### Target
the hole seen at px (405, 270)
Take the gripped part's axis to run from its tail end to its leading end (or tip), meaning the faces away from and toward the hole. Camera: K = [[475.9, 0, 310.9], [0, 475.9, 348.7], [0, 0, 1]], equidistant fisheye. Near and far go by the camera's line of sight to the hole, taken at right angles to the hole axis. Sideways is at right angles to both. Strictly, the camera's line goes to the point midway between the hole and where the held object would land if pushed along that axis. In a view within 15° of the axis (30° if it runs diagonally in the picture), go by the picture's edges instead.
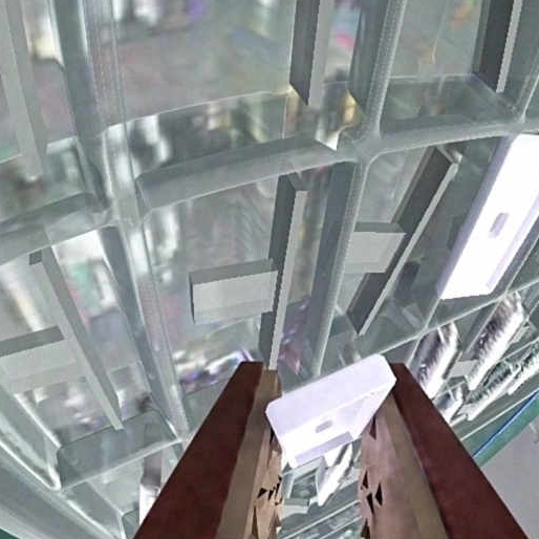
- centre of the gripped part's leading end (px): (319, 414)
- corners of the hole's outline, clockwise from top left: (373, 157), (509, 136), (420, 331), (320, 375)
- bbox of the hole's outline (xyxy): [320, 136, 509, 375]
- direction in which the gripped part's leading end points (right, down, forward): [-0.43, -0.85, 0.29]
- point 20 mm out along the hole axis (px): (496, 382)
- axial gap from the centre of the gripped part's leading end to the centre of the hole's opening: 10.8 mm
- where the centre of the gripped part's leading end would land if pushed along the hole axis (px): (279, 350)
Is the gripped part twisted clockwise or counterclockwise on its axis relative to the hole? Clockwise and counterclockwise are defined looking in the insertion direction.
counterclockwise
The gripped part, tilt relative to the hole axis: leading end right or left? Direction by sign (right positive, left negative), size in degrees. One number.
7.2
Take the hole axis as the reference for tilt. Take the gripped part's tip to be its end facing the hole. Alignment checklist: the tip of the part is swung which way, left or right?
right
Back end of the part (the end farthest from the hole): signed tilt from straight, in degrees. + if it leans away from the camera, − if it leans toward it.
8.6°
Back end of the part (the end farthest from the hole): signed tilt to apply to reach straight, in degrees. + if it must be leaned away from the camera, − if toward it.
-8.6°
